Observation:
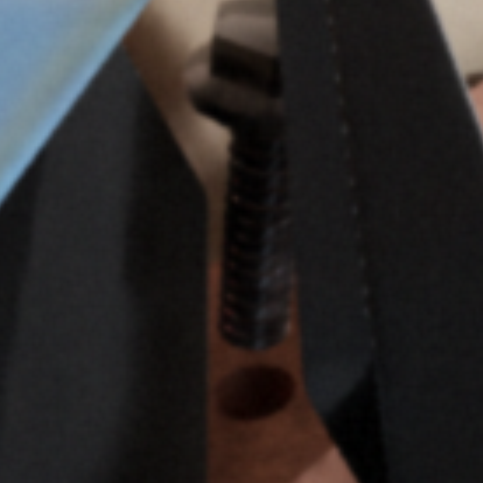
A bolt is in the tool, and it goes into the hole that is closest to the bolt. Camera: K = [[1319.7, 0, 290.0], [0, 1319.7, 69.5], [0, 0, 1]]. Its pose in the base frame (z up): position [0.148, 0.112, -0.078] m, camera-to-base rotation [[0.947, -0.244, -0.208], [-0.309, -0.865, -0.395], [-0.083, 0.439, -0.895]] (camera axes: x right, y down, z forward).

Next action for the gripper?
Tilt the bolt's back end 11° left and 6° away from the camera, pivoting on its leading end. Shift the bolt 1 mm left and 4 mm towards the camera. Then slide it straight in.

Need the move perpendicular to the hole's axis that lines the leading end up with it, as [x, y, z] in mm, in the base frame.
[0.2, 0.0, 4.3]

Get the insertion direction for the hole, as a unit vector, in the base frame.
[-0.18, -0.98, 0.00]

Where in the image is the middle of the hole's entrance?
(253,391)

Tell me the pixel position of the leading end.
(252,333)

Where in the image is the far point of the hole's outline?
(249,365)

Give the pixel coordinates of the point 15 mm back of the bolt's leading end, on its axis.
(265,175)

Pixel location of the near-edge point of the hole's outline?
(258,419)

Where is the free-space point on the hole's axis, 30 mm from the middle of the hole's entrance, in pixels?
(188,36)

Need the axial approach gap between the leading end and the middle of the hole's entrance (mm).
2 mm

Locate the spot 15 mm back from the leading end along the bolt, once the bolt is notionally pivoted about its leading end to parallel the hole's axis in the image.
(223,168)

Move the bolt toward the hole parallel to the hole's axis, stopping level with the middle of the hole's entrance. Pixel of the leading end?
(256,356)
